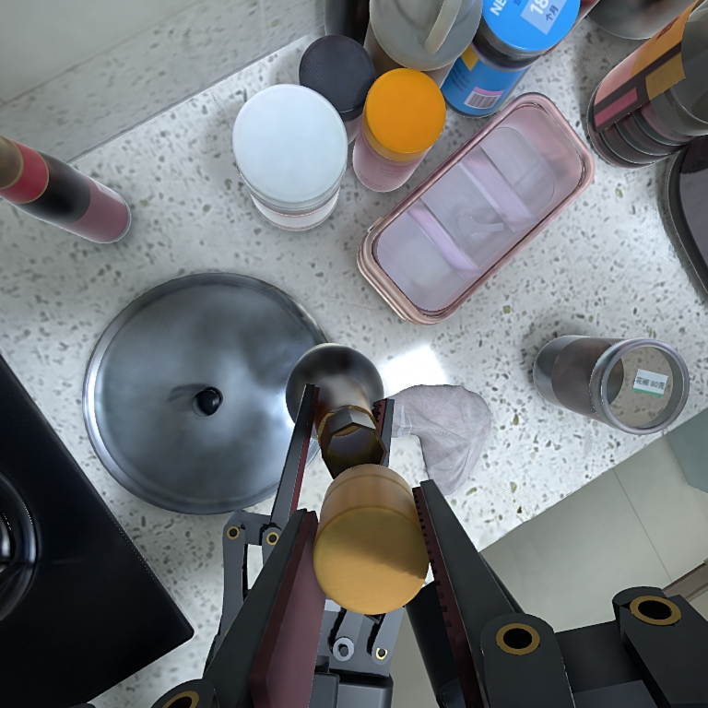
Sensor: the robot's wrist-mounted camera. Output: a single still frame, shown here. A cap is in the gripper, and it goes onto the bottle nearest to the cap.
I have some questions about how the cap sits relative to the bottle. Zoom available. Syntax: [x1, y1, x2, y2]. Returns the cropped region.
[250, 340, 480, 570]
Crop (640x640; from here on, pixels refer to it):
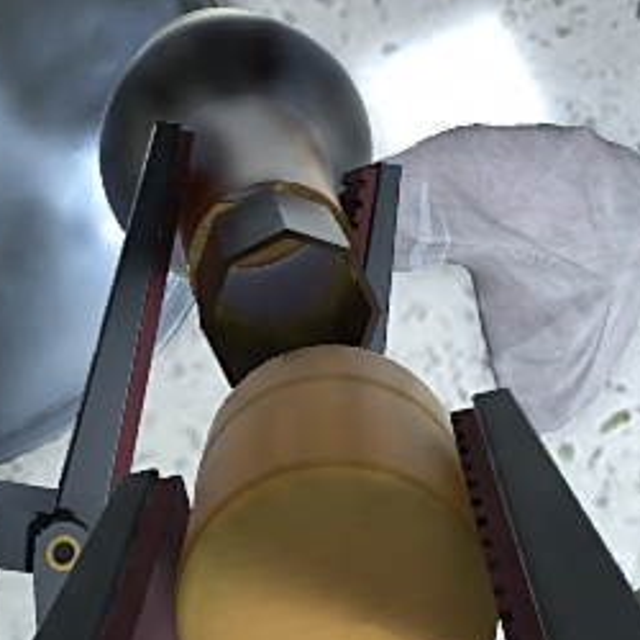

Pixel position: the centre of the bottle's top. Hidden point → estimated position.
(291, 317)

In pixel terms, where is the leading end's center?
(331, 467)

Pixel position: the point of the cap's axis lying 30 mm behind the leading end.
(335, 608)

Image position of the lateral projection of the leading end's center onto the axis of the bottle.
(319, 398)

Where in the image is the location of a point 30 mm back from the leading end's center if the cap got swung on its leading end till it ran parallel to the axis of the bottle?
(371, 592)

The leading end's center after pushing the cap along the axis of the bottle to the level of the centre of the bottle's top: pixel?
(302, 375)

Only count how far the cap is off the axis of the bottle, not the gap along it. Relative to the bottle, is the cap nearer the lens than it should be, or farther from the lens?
Farther

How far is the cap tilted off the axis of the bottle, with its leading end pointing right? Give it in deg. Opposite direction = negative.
7.8

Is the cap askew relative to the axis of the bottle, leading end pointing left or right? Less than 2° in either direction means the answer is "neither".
Right
